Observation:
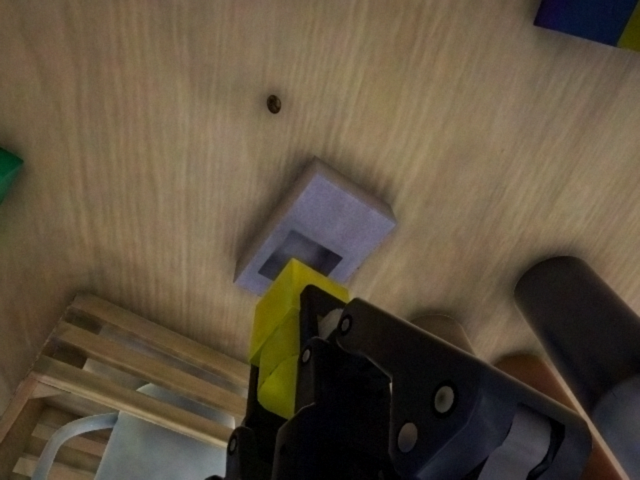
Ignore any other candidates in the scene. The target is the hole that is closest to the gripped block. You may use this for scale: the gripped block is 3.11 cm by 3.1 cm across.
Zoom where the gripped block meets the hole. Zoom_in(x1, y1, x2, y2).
zoom_in(190, 170, 400, 380)
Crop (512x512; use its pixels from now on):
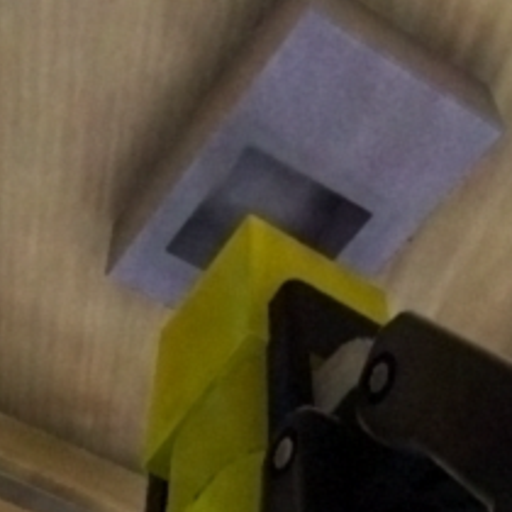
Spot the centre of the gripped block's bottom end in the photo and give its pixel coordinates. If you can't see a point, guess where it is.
[272, 313]
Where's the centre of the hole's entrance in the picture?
[268, 232]
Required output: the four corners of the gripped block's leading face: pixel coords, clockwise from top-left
[249, 212], [387, 293], [293, 406], [158, 334]
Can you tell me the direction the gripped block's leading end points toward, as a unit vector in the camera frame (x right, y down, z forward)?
[-0.06, -0.43, 0.90]
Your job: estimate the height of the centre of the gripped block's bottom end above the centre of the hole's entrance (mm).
31.2 mm
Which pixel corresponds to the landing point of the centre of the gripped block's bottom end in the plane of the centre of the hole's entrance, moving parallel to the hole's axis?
[268, 219]
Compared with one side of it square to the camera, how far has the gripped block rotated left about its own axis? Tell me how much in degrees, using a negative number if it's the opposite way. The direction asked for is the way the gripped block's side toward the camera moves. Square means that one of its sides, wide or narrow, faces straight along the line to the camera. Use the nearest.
-35.8
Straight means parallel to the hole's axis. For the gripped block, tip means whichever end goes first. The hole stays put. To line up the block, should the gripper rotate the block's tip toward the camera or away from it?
Rotate the tip 7.0° toward the camera.
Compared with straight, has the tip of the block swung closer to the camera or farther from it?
farther
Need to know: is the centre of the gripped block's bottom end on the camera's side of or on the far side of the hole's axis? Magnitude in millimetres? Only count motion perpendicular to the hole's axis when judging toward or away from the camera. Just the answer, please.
Camera's side, 3.4 mm
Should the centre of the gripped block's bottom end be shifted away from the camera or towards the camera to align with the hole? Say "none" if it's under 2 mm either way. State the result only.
Away
